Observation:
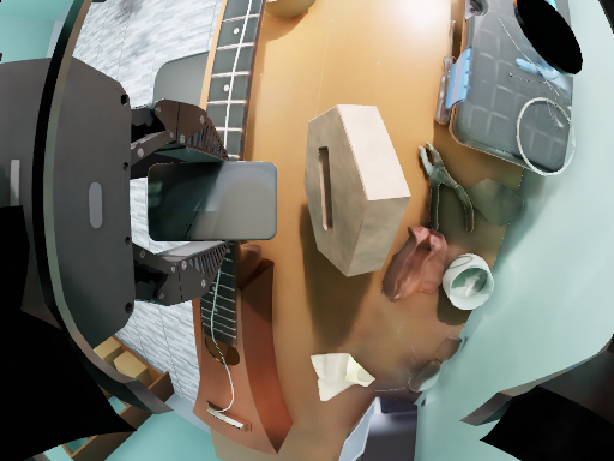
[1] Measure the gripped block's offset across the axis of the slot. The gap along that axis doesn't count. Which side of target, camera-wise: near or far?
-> Far.
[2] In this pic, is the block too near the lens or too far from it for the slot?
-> Too far
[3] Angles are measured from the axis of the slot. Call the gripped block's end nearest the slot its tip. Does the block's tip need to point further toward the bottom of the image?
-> No
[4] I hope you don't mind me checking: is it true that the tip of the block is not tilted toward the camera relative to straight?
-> No
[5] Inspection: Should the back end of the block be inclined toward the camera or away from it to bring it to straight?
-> The back end should be inclined 3° toward the camera.
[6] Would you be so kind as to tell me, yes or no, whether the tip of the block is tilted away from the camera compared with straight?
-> No
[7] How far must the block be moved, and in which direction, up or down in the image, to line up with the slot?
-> 4 mm up
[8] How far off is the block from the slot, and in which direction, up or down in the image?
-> 4 mm down
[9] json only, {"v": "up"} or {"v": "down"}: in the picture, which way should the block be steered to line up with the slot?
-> {"v": "up"}
